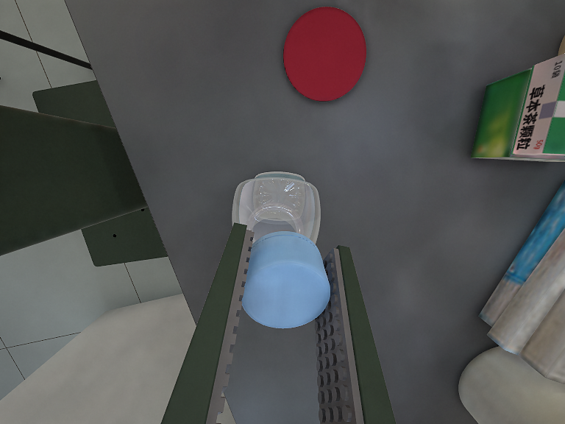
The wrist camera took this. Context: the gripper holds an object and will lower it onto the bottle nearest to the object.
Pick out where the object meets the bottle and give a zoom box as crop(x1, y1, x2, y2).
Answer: crop(170, 170, 340, 340)
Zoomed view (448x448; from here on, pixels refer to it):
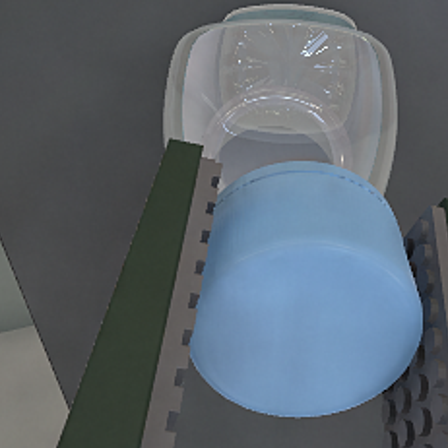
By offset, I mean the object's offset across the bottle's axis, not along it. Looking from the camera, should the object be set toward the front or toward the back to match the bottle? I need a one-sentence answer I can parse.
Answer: It should be set toward the front.
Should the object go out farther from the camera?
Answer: No
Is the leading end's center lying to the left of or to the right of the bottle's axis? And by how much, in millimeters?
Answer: 5 mm right
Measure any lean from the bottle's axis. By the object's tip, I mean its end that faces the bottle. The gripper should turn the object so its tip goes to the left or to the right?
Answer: So the tip goes to the right.
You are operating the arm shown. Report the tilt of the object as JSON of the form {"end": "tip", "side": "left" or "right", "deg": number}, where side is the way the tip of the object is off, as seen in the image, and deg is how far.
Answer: {"end": "tip", "side": "left", "deg": 4}
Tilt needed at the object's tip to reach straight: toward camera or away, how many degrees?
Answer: Away, 13°
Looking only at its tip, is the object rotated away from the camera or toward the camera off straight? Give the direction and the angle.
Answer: Toward the camera, 13°
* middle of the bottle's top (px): [275, 162]
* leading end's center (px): [298, 246]
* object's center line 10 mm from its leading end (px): [301, 291]
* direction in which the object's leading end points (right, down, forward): [-0.05, -0.43, 0.90]
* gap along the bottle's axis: 38 mm
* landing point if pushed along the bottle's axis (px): [298, 170]
